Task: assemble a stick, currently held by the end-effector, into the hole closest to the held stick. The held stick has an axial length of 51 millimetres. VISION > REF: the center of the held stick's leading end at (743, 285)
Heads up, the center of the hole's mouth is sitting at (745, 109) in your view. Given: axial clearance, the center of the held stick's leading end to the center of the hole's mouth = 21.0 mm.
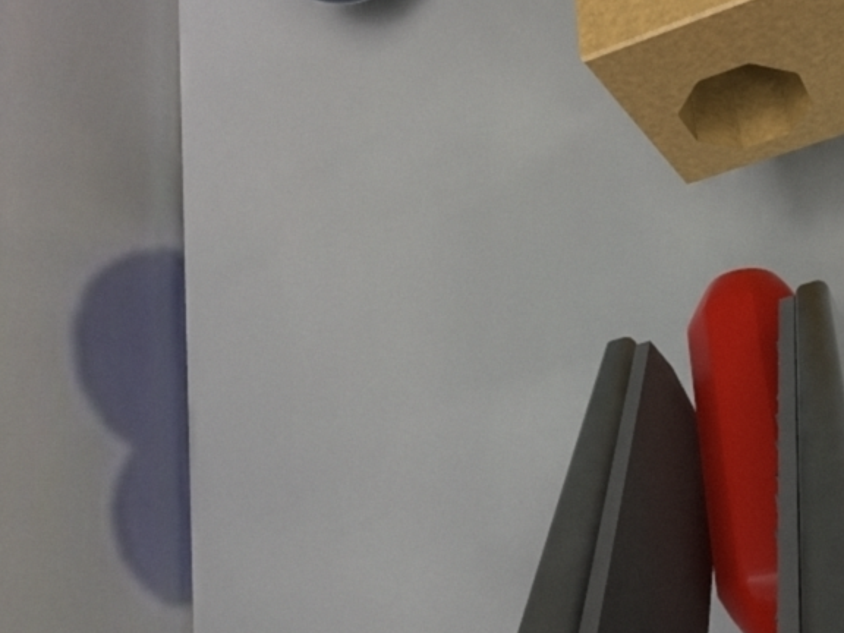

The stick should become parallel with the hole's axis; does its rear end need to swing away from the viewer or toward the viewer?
Away
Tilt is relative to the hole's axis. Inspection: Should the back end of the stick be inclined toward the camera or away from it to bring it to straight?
The back end should be inclined 3° away from the camera.
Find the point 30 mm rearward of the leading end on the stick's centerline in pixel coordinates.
(772, 479)
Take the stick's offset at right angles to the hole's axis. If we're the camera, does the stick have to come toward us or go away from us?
toward us
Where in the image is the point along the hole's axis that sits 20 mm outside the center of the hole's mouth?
(766, 229)
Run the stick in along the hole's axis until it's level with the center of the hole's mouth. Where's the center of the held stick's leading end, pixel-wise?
(725, 168)
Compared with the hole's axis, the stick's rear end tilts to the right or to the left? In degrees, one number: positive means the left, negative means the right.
0
